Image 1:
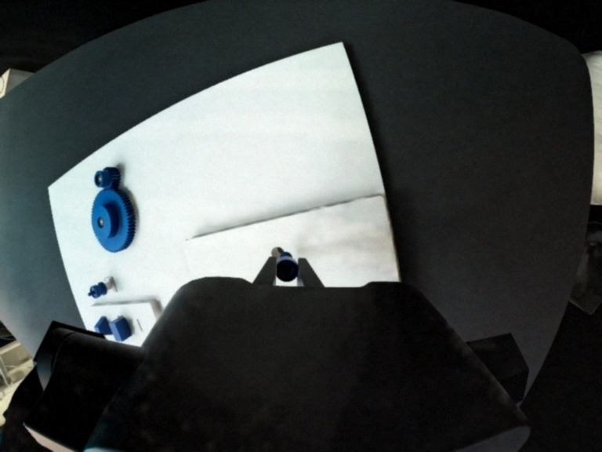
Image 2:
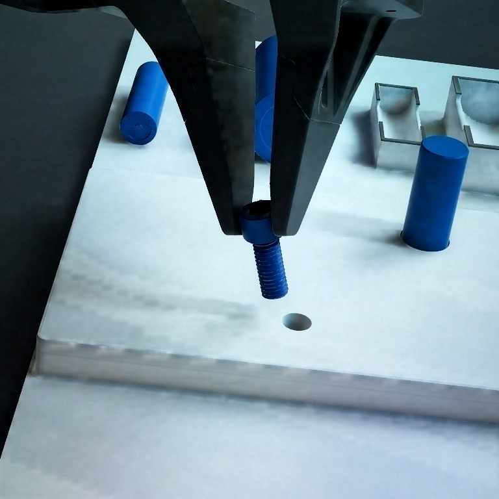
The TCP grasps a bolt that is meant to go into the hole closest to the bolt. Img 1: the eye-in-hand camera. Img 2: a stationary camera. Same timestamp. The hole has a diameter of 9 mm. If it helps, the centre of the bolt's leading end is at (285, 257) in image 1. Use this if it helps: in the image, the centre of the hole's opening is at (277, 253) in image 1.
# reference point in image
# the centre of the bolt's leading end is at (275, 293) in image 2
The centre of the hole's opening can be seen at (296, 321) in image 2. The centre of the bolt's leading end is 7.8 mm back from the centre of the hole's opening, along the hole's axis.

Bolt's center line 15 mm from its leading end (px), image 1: (286, 264)
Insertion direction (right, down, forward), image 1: [0.21, -0.15, 0.96]
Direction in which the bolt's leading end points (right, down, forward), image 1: [-0.06, -0.13, 0.99]
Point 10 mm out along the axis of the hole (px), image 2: (300, 294)
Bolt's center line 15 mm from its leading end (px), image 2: (267, 250)
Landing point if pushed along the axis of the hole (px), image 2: (272, 314)
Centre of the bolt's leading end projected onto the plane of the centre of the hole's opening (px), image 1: (289, 254)
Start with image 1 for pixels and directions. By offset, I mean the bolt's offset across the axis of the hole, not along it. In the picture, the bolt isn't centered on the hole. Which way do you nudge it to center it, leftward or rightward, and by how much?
Leftward, 8 mm
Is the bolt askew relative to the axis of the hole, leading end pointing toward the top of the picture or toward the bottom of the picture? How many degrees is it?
Down, 1.5°
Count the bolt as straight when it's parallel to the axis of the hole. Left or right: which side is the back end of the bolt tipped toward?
Right
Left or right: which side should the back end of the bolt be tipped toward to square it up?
Left
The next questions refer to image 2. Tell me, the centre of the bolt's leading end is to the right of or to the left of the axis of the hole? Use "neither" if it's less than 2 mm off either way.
Left
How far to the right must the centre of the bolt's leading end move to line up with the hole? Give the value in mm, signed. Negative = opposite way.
+8
